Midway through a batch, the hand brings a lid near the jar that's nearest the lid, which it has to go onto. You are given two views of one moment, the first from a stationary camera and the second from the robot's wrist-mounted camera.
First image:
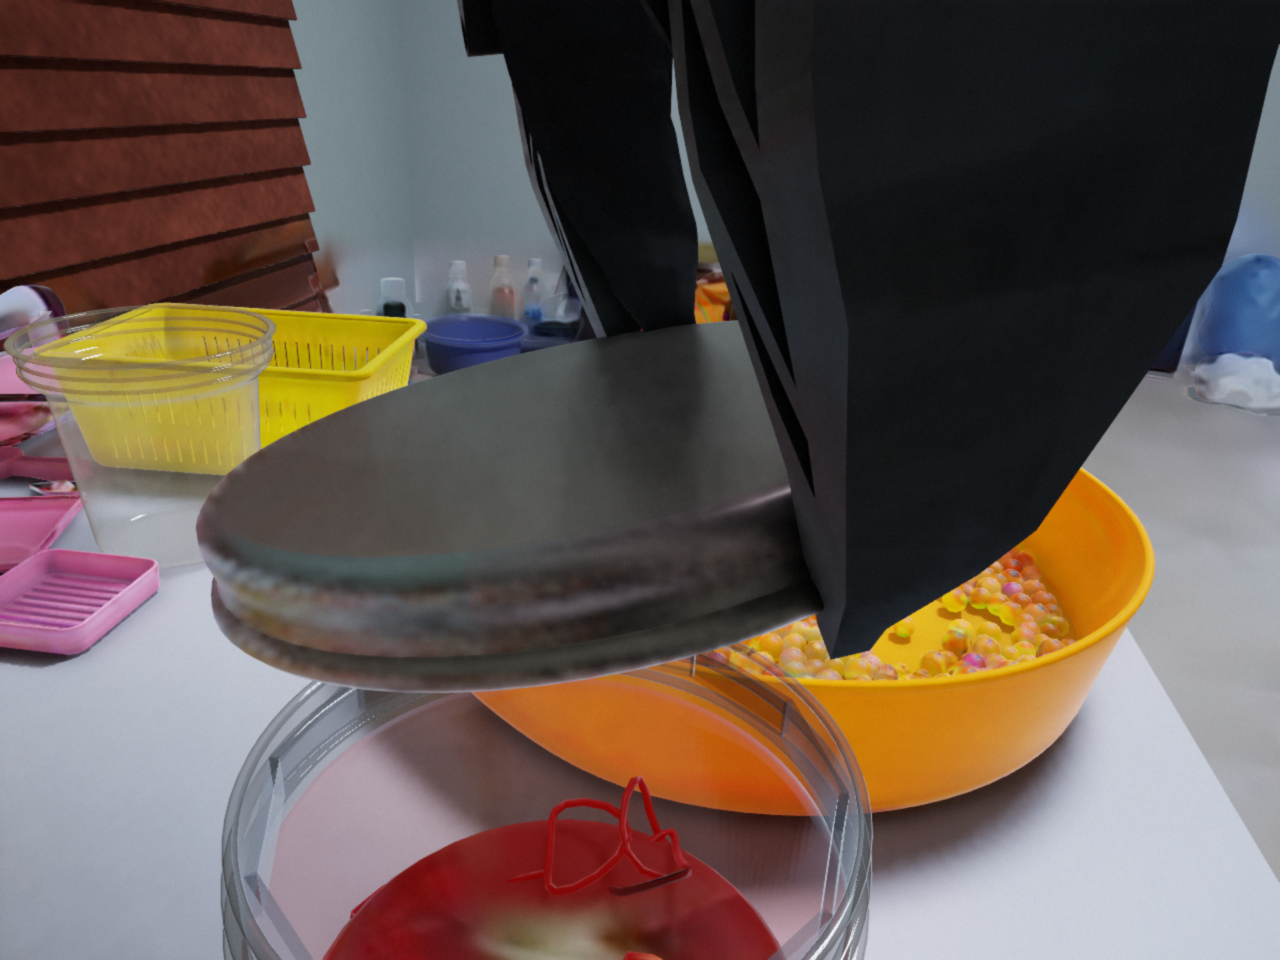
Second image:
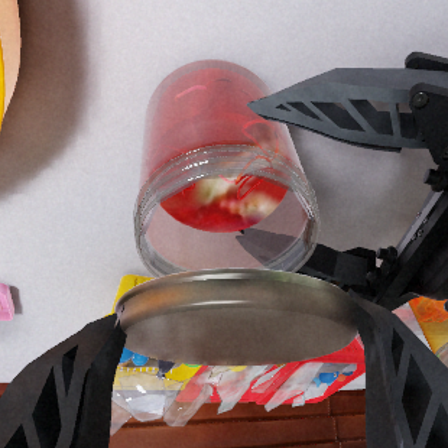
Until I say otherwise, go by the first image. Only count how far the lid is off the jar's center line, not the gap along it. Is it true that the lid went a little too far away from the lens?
Yes
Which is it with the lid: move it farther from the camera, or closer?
Move it closer to the camera, 2.2 mm.
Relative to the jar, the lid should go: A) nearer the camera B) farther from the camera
A
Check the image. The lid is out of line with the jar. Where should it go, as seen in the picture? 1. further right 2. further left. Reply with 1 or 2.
2
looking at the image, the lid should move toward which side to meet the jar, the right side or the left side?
the left side
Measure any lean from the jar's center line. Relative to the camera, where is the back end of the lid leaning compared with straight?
Away from the camera
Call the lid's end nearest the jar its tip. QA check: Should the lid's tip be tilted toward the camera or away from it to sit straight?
The tip should be tilted 5° away from the camera.
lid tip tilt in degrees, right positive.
13
